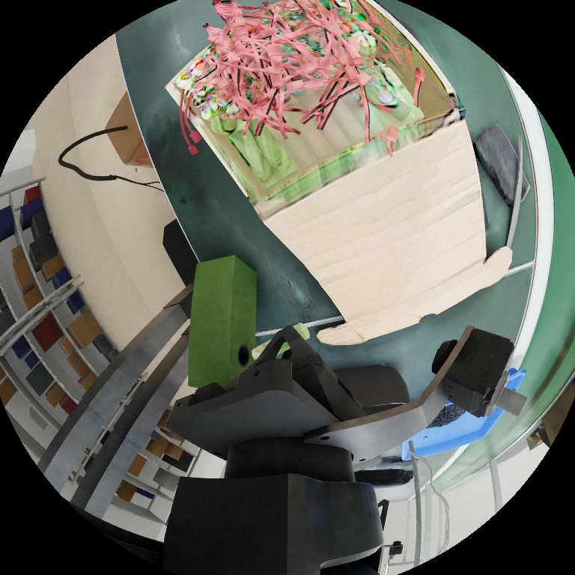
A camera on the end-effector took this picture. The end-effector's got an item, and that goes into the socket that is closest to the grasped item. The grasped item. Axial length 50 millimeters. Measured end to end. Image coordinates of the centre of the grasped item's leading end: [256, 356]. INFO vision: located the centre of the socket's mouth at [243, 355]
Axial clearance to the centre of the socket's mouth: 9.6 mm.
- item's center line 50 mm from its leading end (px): [305, 329]
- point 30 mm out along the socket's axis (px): [276, 356]
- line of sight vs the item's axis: 60 deg
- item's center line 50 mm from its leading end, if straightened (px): [314, 356]
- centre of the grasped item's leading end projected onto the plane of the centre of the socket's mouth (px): [246, 356]
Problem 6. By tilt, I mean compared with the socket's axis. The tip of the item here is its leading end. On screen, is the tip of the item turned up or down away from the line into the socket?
down
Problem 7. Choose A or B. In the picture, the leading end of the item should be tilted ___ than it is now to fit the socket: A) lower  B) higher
B
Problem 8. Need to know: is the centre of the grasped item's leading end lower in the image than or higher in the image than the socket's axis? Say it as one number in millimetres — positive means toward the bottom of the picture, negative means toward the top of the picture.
0.6
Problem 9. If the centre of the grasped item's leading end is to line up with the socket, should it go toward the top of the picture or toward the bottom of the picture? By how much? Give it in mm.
up, 0.6 mm
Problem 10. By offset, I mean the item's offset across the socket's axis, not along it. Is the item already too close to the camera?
No
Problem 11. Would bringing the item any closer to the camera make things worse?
No
